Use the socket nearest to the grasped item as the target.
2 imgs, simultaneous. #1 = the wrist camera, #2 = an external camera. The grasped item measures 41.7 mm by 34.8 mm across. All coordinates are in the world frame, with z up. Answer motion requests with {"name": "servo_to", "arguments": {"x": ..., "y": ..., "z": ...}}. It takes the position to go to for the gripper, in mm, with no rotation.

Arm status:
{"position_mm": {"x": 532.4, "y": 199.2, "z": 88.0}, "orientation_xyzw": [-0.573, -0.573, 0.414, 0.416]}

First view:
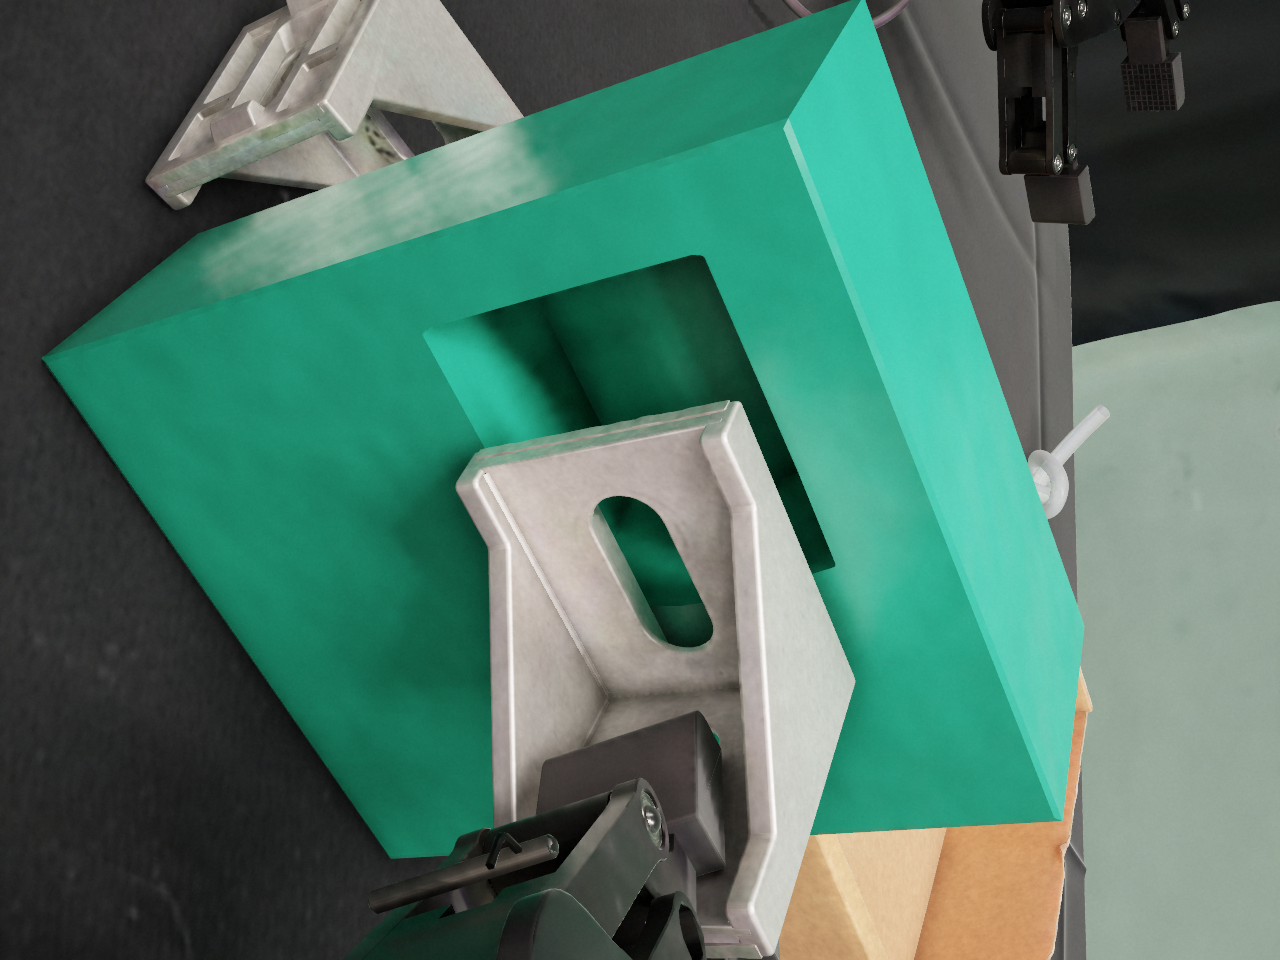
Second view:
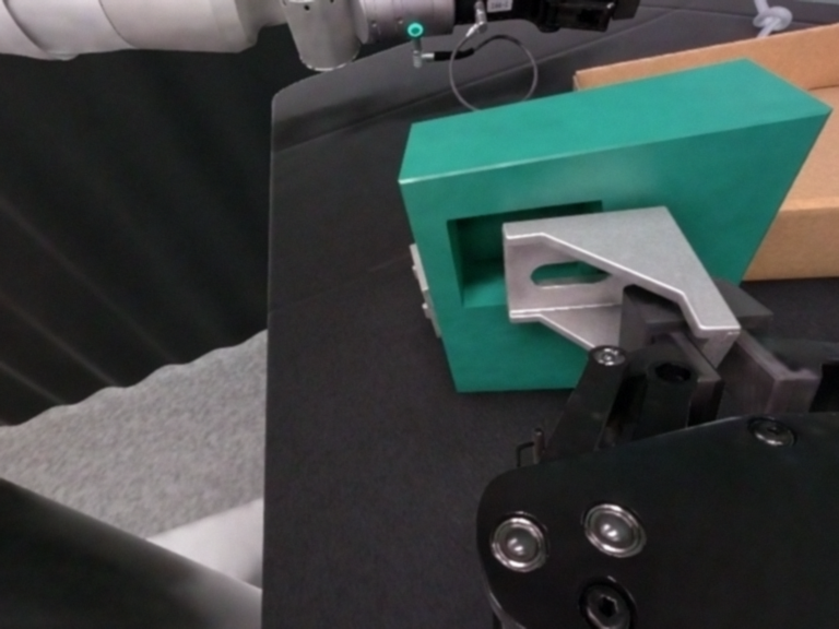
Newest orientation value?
[-0.573, -0.573, 0.414, 0.416]
